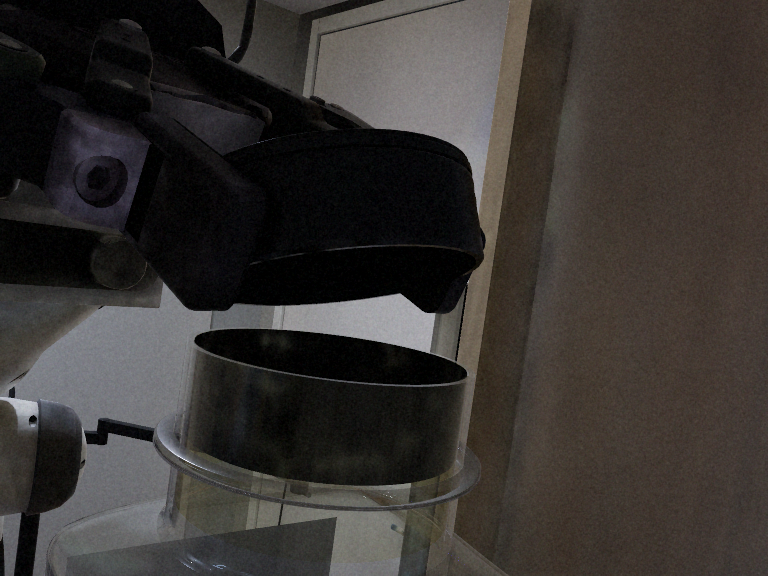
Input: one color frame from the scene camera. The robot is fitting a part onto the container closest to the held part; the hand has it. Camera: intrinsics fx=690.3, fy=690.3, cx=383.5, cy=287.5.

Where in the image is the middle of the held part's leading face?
[342, 280]
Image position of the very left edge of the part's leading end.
[196, 294]
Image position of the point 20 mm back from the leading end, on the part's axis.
[331, 182]
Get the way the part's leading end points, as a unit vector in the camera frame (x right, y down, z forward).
[0.11, 0.98, -0.17]
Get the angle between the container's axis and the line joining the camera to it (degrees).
81 deg
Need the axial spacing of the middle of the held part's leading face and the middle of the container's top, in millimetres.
12 mm
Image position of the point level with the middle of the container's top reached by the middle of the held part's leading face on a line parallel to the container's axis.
[333, 342]
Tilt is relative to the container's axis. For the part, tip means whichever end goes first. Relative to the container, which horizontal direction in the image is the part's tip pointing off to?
Right
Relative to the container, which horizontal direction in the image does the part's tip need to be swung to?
Left
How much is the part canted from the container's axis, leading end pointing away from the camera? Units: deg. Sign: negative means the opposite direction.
-14
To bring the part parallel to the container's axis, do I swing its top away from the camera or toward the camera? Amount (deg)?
Toward, 14 deg
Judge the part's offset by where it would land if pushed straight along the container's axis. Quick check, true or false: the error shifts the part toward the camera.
False
